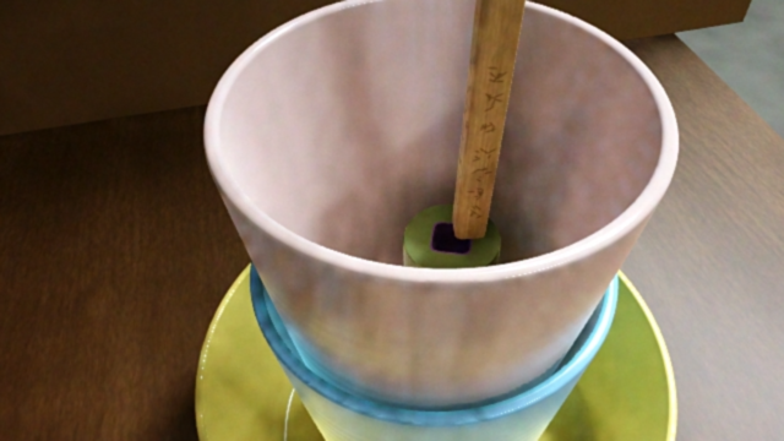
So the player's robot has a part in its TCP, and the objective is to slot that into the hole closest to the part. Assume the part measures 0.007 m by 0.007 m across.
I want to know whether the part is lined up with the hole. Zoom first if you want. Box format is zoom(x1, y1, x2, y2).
zoom(390, 130, 540, 280)
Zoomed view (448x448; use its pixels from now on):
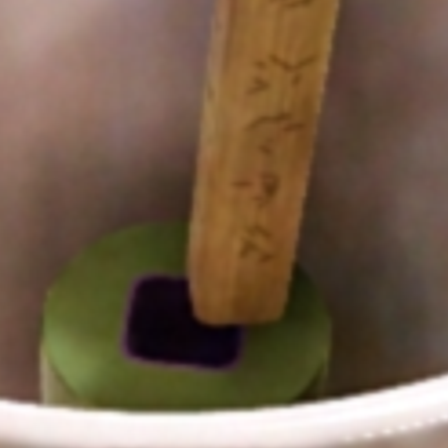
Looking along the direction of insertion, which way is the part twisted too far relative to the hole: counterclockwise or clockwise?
counterclockwise
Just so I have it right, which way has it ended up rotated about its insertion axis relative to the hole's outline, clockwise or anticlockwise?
Anticlockwise
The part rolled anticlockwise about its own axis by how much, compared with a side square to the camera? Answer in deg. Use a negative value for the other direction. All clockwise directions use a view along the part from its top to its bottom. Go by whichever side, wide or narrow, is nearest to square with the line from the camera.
14
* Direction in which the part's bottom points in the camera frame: [0.01, 0.63, 0.77]
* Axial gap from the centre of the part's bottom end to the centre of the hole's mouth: 1.4 mm
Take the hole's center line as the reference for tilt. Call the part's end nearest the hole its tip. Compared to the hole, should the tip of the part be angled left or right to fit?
Right.
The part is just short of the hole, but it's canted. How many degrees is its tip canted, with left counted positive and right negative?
+2°
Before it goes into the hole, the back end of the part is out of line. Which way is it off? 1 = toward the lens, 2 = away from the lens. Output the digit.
1
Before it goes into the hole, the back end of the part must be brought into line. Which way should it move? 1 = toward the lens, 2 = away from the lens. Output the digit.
2
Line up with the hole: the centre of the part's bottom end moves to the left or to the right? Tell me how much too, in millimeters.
3.6 mm left
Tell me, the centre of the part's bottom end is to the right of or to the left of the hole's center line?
Right
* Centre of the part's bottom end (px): (234, 292)
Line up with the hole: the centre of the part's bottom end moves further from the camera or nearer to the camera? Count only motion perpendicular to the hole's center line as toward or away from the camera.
Nearer
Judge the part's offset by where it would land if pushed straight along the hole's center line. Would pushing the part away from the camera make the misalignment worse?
Yes
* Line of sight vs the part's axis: 39°
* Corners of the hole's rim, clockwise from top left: (136, 274), (246, 286), (236, 370), (121, 357)
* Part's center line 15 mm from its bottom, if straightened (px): (246, 149)
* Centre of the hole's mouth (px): (185, 321)
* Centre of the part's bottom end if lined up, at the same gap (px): (185, 308)
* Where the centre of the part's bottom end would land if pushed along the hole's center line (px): (233, 304)
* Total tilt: 4°
